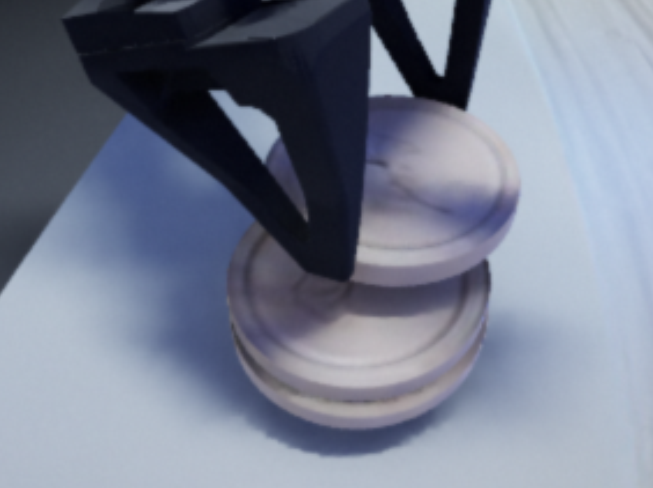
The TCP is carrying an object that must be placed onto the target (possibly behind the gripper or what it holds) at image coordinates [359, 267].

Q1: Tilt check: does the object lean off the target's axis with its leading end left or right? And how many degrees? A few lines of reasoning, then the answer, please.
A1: Leading end at [391, 186]
10 mm back along its center line: [392, 161]
If it were straight, that would be at [392, 161]
The difference has a component of 0.2 px right
At about 3.32 px/mm, that's 0.2 / 3.32 = 0.1 mm
Its top leans asin(0.1 / 10) = 1° that way, so its leading end points left
So: Left, 1°
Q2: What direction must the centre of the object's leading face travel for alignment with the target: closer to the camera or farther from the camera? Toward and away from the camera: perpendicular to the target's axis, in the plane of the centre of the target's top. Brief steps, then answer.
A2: Leading end at [391, 186], target at [359, 267]
Gap along the axis ≈ 10.8 mm
Pushed straight on, it lands at [389, 211]
Its miss has a component of 56.6 px farther from the camera
Scale that way ≈ 2.4 px/mm
Offset = 56.6 / 2.4 = 23.6 mm
So: Closer
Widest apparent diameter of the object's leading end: 252 px
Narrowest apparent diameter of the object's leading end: 173 px
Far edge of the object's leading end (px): [390, 114]
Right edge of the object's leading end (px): [514, 188]
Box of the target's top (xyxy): [225, 178, 492, 385]
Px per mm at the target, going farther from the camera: 2.6
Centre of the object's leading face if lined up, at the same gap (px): [360, 242]
